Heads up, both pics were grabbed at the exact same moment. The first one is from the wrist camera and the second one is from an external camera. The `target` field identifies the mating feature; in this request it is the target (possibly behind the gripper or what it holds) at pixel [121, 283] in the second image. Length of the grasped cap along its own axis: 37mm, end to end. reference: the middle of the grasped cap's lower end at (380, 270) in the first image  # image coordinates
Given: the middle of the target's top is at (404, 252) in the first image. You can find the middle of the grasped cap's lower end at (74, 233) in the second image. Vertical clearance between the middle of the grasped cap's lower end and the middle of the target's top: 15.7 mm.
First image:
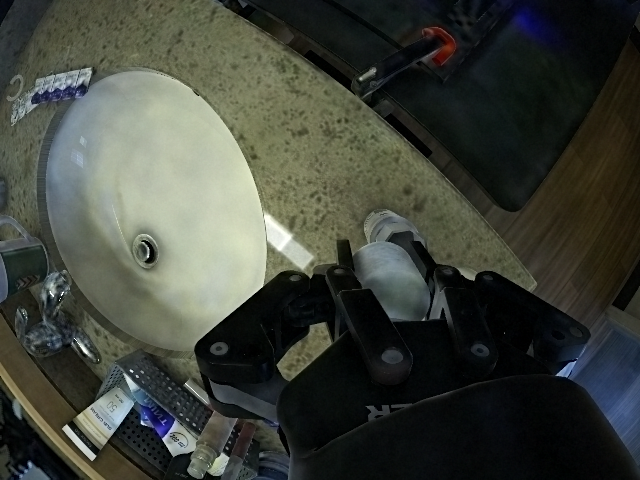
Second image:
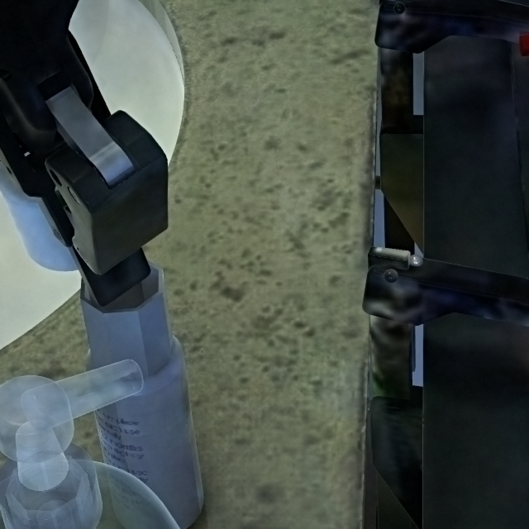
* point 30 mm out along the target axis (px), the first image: (415, 265)
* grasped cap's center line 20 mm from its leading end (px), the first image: (386, 287)
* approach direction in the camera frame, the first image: [0.09, -0.17, 0.98]
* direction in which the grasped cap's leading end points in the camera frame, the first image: [0.03, -0.33, 0.94]
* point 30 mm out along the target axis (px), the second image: (110, 217)
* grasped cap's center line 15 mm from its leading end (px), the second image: (62, 204)
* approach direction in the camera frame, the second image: [0.06, 0.74, 0.67]
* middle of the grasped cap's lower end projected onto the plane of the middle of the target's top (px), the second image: (80, 267)
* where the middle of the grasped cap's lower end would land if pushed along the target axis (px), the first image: (377, 263)

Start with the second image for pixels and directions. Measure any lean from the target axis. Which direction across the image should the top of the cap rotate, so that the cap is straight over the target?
Right

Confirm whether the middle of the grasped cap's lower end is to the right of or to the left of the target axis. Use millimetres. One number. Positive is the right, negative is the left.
-13

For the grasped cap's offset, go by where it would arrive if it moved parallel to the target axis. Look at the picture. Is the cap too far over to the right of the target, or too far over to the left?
left

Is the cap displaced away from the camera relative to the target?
Yes

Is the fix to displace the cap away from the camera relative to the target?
No

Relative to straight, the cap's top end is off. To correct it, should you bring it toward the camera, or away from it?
away

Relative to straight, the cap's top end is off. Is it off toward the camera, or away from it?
toward

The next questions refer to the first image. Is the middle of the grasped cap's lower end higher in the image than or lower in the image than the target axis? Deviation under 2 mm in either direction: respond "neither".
lower

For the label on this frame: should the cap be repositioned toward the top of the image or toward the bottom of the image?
Top
